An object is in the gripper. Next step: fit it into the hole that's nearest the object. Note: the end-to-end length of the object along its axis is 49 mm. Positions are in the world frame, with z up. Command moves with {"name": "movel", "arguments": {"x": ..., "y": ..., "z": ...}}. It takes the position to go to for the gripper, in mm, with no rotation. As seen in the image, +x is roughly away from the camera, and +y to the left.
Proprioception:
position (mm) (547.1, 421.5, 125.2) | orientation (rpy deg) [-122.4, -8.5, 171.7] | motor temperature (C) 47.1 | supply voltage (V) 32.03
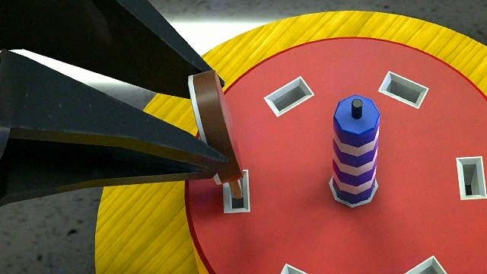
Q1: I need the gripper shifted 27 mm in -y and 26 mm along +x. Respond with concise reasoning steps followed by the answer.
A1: Now at (547.1, 421.5, 125.2)
Move by (26.0, -27.0, 0.0)
x: 547.1 + 26.0 = 573.1
y: 421.5 - 27.0 = 394.5
z: 125.2 + 0.0 = 125.2
=> {"name": "movel", "arguments": {"x": 573.1, "y": 394.5, "z": 125.2}}
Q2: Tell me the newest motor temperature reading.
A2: 47.1 C
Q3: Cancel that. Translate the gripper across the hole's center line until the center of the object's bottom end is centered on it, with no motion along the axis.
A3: {"name": "movel", "arguments": {"x": 547.7, "y": 422.0, "z": 125.2}}
